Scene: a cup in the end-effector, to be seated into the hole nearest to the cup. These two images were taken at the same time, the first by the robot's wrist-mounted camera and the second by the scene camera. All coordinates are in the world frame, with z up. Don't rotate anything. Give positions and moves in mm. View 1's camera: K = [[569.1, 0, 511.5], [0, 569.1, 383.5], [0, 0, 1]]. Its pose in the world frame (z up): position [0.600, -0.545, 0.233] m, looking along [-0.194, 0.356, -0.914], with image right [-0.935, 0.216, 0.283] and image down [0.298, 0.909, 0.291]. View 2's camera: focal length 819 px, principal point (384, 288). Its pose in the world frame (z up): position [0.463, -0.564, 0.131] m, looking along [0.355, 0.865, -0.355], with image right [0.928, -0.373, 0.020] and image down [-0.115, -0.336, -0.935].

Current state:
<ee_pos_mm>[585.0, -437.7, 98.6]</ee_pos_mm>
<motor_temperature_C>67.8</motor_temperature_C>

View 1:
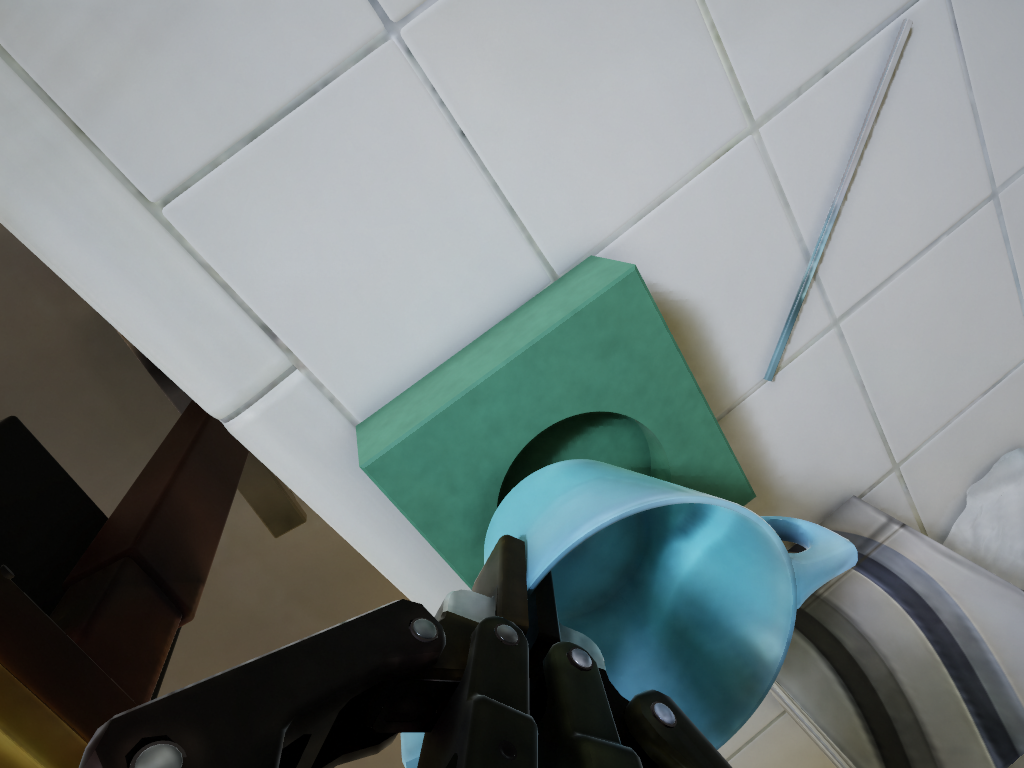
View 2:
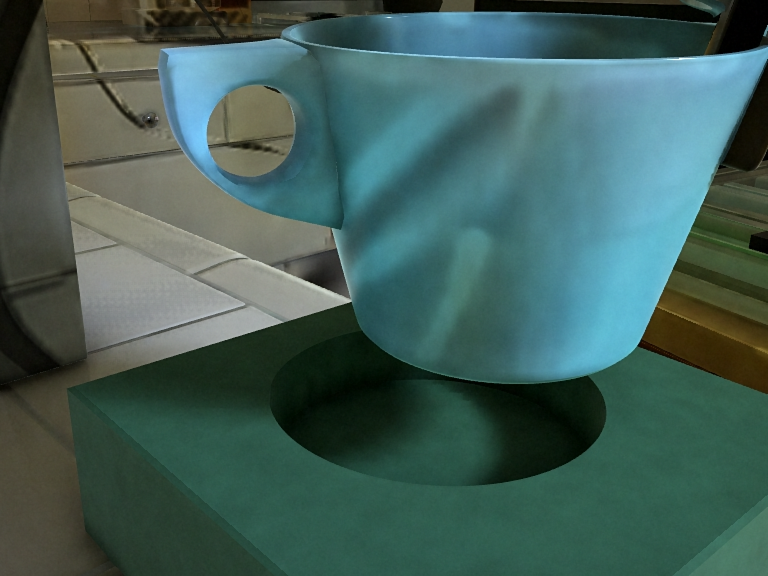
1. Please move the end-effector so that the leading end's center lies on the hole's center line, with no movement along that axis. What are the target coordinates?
[568.9, -440.0, 98.6]

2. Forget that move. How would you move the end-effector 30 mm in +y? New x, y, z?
[585.0, -407.7, 98.6]

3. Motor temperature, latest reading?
67.8 C
